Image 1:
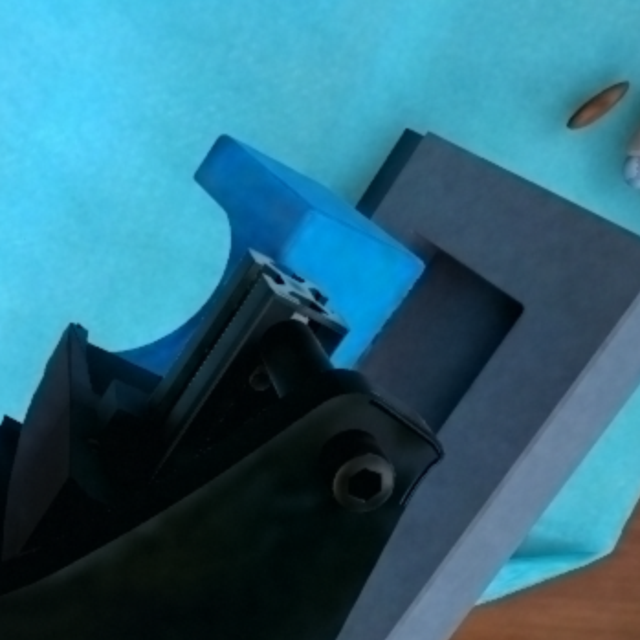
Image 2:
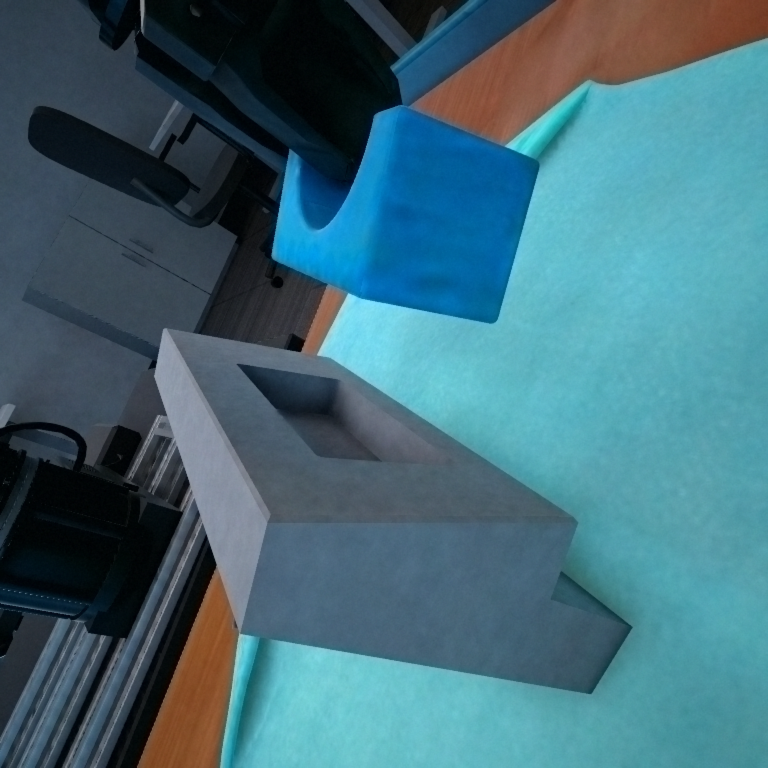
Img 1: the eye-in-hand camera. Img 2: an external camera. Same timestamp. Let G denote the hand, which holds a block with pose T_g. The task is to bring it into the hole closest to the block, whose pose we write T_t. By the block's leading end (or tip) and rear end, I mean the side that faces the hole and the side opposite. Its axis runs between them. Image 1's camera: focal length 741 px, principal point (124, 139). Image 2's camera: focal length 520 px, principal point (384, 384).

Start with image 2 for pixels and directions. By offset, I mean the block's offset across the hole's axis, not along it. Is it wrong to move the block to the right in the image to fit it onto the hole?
Yes

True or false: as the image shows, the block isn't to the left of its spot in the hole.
True

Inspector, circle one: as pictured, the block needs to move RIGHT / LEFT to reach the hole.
Left

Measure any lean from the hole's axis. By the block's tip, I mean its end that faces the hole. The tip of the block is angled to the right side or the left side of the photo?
It is angled to the right side.

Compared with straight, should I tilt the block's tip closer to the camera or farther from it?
Closer to the camera.

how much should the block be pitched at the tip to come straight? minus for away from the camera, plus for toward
+3°

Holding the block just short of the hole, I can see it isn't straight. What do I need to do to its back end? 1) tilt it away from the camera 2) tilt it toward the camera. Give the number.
1
